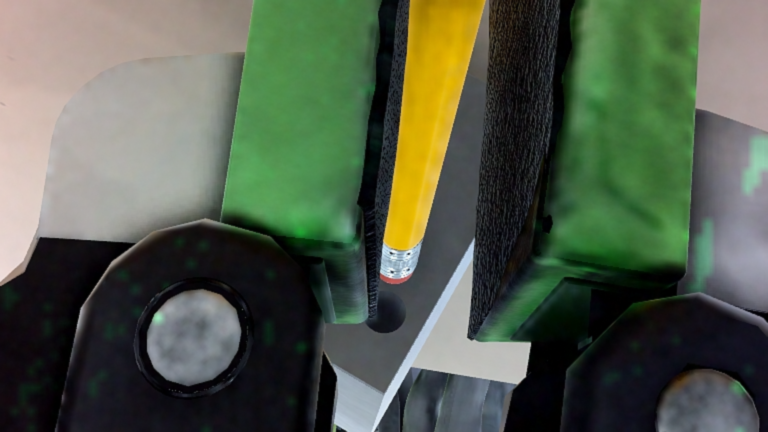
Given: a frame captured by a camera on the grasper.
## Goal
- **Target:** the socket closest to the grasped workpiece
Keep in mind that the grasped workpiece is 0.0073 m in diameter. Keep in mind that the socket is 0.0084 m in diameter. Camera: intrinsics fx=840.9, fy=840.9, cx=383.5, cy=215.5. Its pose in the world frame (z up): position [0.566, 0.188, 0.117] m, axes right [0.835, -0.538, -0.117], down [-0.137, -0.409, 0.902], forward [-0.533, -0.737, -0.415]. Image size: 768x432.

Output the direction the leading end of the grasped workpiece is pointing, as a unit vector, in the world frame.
[-0.59, -0.81, 0.00]
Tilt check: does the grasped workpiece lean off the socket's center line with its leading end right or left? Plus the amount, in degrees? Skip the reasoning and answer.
0.9 deg right
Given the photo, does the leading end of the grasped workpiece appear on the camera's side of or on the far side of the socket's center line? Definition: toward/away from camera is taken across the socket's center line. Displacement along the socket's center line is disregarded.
far side
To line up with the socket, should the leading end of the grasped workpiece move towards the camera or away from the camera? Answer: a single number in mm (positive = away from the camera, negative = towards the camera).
-2.0
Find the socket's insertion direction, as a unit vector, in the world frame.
[-0.60, -0.80, 0.00]
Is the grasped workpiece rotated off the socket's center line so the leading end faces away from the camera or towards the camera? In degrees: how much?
0.3 deg away
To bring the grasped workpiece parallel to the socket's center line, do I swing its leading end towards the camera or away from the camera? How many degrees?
0.3 deg towards
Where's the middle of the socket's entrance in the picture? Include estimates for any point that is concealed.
[383, 311]
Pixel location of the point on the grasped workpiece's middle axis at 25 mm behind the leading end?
[406, 206]
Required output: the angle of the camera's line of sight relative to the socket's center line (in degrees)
18.2
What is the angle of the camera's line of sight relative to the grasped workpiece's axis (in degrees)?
21.0
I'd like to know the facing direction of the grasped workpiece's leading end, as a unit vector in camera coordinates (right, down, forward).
[-0.06, 0.41, 0.91]
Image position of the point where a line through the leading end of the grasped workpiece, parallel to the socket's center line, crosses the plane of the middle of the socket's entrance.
[385, 301]
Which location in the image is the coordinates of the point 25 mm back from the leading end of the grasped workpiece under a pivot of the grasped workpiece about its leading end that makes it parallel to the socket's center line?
[409, 206]
